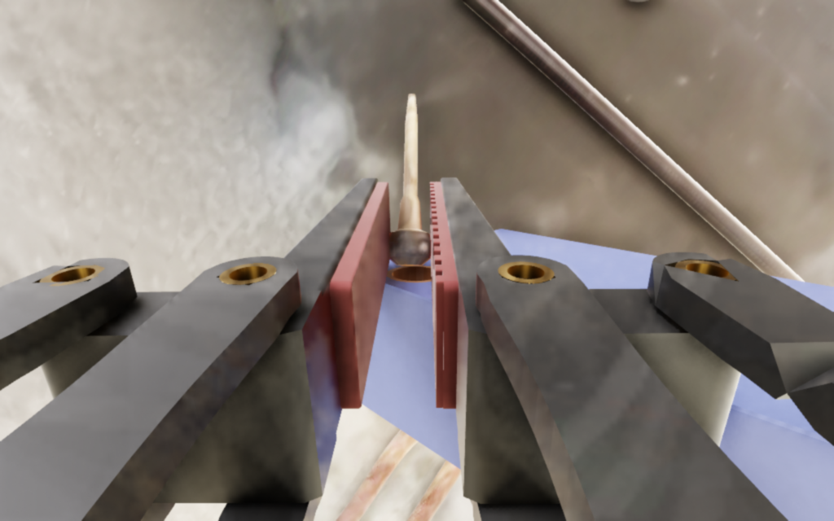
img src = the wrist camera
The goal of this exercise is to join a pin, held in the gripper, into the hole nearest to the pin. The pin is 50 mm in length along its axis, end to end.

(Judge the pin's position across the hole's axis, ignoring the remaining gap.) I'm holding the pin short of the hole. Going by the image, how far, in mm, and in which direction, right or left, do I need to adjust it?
2 mm, right
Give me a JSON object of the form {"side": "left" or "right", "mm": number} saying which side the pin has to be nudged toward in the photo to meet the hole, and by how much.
{"side": "right", "mm": 2}
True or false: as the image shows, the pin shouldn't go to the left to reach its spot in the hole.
True
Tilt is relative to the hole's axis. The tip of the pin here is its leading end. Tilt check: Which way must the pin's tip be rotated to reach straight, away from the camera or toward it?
The tip must be rotated 20° away from the camera.
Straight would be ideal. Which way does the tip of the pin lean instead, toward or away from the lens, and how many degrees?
Toward the lens, 20°
